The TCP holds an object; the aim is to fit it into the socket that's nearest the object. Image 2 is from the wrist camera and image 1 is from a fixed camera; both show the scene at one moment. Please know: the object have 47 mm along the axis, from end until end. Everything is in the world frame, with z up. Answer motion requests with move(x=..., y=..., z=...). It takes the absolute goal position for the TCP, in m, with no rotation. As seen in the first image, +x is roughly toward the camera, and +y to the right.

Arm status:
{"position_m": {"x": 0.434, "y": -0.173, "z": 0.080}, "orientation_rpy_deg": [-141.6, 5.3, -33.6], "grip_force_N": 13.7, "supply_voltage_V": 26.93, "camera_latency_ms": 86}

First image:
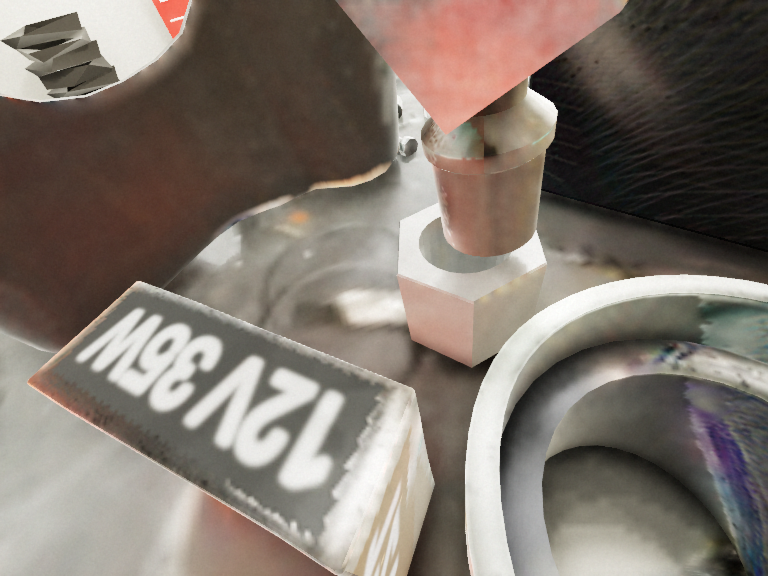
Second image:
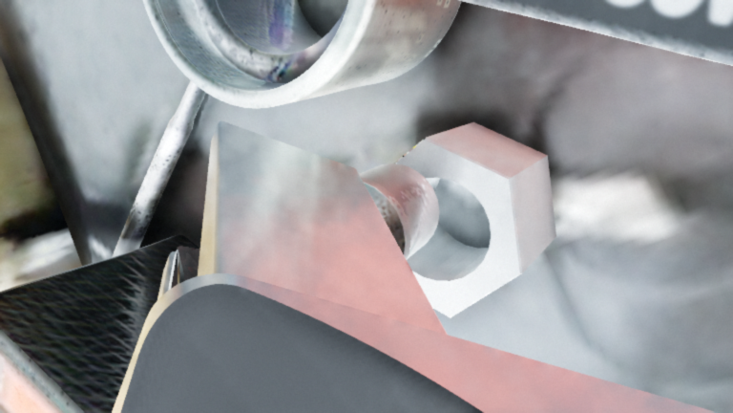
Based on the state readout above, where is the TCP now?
{"x": 0.434, "y": -0.173, "z": 0.080}
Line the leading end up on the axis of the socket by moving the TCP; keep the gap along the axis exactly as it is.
move(x=0.427, y=-0.177, z=0.080)
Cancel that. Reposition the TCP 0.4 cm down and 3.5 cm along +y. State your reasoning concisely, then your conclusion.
Now at {"x": 0.434, "y": -0.173, "z": 0.080}
Move by {"x": 0.000, "y": 0.035, "z": -0.004}
x: 0.434 + 0.000 = 0.434
y: -0.173 + 0.035 = -0.138
z: 0.080 - 0.004 = 0.076
Answer: move(x=0.434, y=-0.138, z=0.076)
